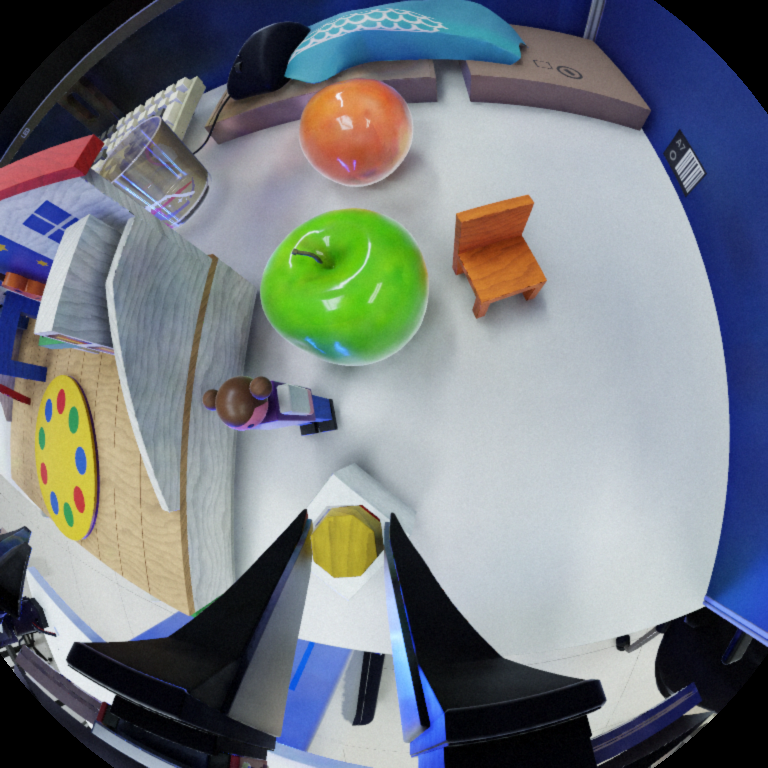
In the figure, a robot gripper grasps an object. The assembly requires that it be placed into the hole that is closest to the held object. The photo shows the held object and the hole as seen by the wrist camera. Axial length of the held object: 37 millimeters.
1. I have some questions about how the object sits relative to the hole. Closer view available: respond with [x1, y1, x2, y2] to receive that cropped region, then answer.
[260, 430, 470, 640]
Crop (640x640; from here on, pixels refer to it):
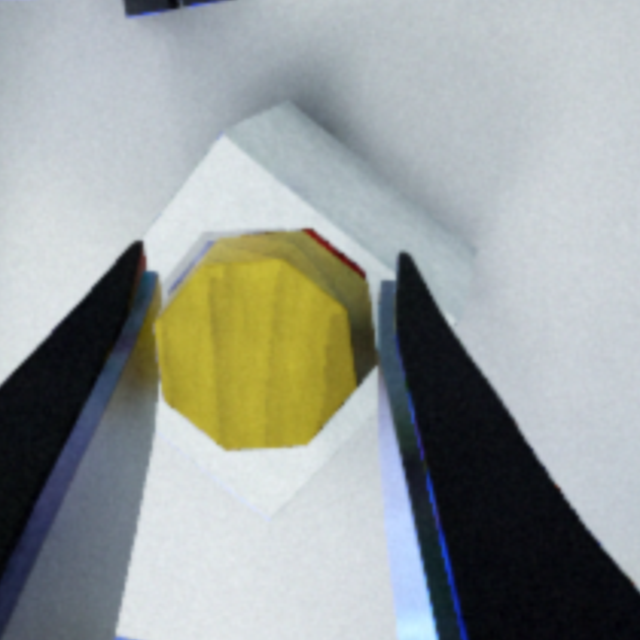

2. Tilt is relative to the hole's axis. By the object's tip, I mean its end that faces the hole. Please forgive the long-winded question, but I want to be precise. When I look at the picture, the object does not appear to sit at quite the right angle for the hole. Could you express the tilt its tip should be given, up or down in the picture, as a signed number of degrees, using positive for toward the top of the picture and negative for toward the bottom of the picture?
+12.0°

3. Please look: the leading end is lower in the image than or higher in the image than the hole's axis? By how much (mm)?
higher, 10 mm

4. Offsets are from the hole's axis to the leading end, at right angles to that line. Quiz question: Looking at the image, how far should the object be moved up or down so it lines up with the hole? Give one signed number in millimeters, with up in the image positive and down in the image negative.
-10 mm

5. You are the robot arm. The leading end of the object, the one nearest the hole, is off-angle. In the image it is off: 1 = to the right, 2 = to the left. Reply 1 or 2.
2

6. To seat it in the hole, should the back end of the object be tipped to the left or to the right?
left
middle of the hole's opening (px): (256, 322)
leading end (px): (286, 311)
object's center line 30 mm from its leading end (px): (262, 346)
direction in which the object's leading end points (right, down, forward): [-0.01, 0.33, 0.94]
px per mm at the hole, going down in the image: 6.0
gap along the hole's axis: 21 mm
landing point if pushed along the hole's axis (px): (320, 268)
